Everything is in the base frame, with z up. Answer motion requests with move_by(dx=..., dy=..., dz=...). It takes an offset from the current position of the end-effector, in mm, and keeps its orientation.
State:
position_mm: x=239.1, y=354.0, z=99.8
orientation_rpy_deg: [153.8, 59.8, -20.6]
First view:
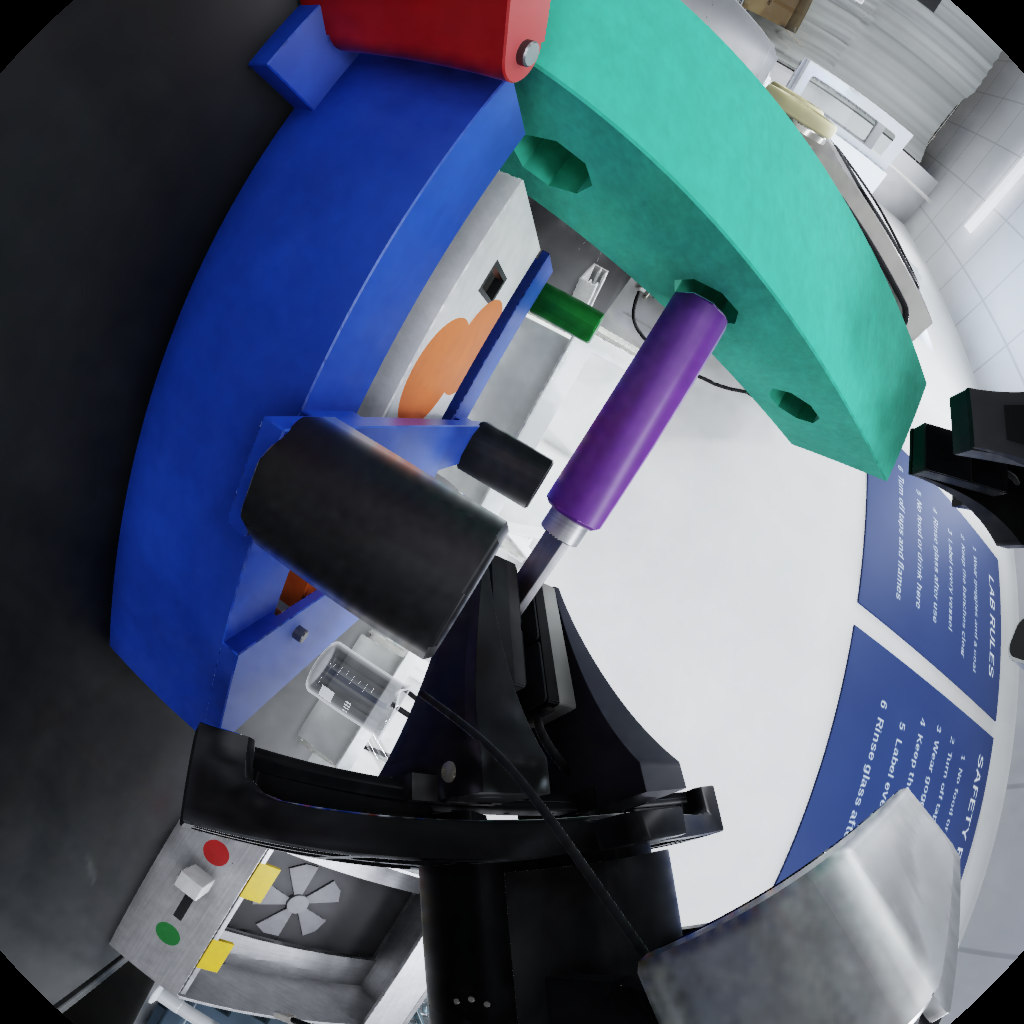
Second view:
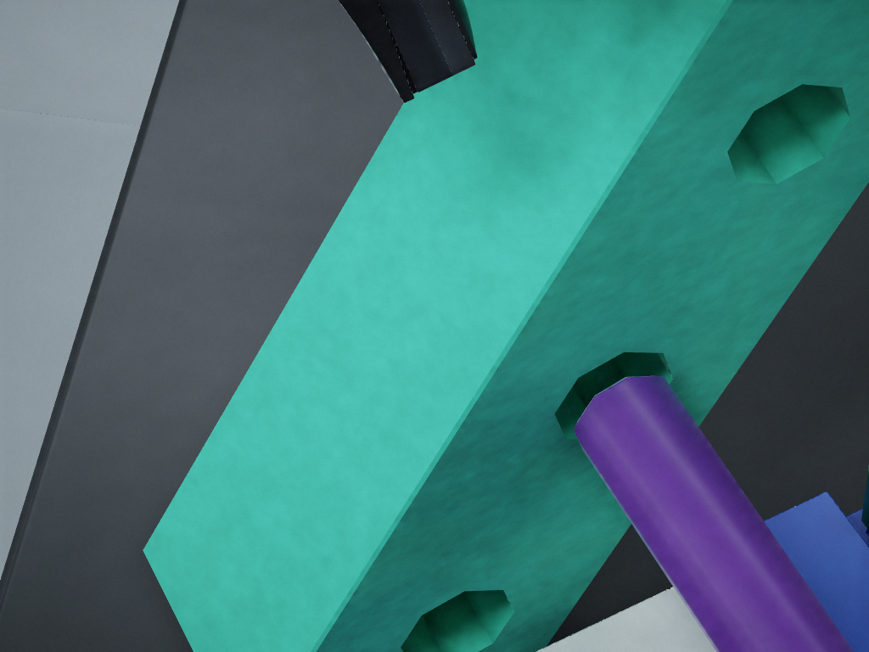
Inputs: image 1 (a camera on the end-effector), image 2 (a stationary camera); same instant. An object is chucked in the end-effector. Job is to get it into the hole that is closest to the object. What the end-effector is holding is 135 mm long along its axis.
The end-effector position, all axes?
x=239.1, y=354.0, z=99.8
